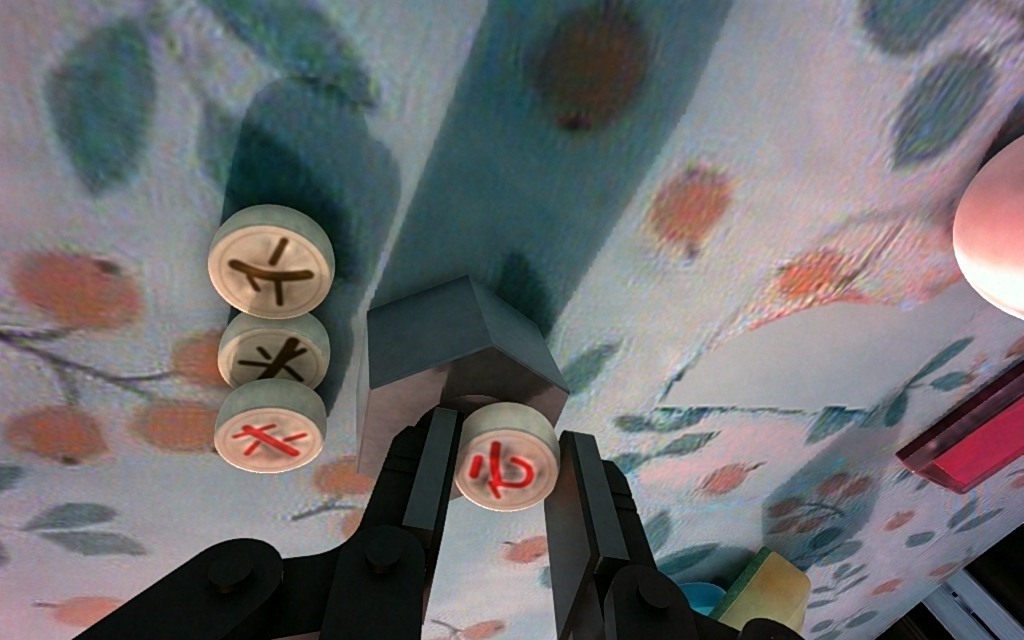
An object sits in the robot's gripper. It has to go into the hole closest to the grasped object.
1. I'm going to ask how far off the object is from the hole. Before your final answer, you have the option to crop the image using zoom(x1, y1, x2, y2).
zoom(330, 290, 630, 590)
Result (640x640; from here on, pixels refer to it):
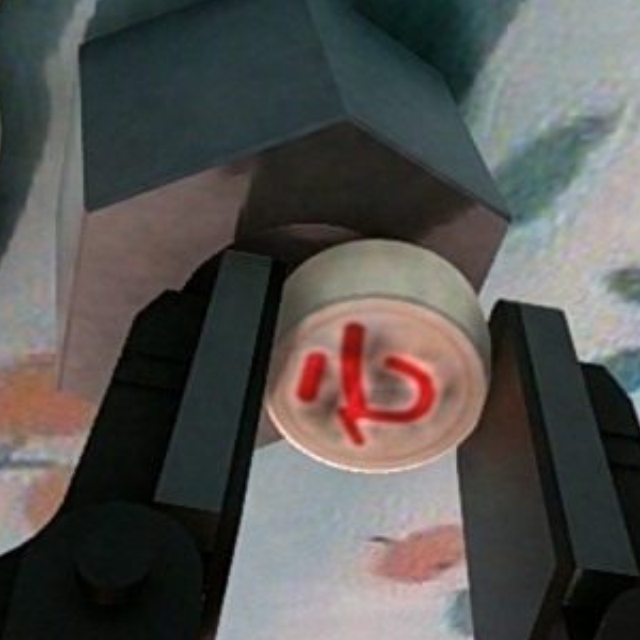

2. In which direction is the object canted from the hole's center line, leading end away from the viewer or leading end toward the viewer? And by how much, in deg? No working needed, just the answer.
away, 15°

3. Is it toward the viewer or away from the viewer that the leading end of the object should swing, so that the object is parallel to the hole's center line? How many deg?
toward, 15°

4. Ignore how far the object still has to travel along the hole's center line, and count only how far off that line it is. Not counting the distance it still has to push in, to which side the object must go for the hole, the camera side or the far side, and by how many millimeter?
To the camera side, 1.9 mm.

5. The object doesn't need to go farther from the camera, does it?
No, it doesn't.

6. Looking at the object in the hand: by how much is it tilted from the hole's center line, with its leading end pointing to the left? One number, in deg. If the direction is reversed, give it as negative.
-12

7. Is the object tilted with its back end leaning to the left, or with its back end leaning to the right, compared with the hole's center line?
left

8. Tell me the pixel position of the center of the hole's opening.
(288, 307)

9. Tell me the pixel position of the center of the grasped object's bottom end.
(376, 327)

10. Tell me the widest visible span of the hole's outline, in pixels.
228 px

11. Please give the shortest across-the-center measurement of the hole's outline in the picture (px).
149 px

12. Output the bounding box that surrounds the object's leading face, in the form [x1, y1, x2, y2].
[269, 236, 483, 411]

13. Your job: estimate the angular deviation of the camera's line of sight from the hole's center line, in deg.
50°

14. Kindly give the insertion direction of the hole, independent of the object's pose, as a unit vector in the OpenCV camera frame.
[-0.25, -0.57, 0.78]

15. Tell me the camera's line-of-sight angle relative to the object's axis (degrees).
38°

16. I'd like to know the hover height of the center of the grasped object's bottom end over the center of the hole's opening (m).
0.0050 m

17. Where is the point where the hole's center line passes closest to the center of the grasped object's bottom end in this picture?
(296, 340)

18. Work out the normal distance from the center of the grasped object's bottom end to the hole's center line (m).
0.0093 m
